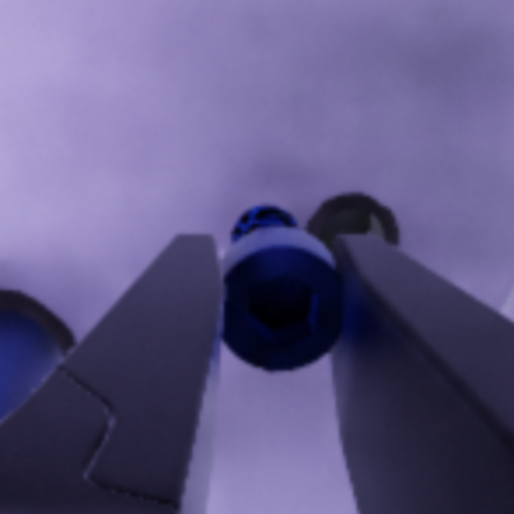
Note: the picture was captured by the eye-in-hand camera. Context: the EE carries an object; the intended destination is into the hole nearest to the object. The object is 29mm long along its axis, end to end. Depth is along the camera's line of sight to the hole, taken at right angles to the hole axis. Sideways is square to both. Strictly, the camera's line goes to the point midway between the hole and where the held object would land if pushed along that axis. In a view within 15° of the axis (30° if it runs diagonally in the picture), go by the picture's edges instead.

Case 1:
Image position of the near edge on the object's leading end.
(249, 207)
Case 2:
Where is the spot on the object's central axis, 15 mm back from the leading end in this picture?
(271, 271)
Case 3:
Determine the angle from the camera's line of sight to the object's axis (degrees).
15
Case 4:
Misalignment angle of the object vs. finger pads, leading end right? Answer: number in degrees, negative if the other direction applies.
+4
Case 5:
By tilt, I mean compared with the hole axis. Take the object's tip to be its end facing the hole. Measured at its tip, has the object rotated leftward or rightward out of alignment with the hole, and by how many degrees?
Rightward, 3°
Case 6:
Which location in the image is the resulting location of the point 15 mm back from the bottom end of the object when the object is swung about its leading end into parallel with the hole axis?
(279, 271)
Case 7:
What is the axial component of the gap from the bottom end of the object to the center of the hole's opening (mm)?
8.1
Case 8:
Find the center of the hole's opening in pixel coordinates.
(352, 242)
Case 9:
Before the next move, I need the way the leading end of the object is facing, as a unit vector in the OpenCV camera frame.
[0.10, -0.10, 0.99]
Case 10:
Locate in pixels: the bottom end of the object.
(265, 237)
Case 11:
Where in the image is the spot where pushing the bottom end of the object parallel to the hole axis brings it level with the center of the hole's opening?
(259, 221)
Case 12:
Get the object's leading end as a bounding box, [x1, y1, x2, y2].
[231, 203, 299, 269]
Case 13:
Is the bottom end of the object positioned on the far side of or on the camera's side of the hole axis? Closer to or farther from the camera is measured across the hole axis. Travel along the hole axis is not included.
camera's side
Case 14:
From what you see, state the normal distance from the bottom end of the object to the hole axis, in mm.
12.4
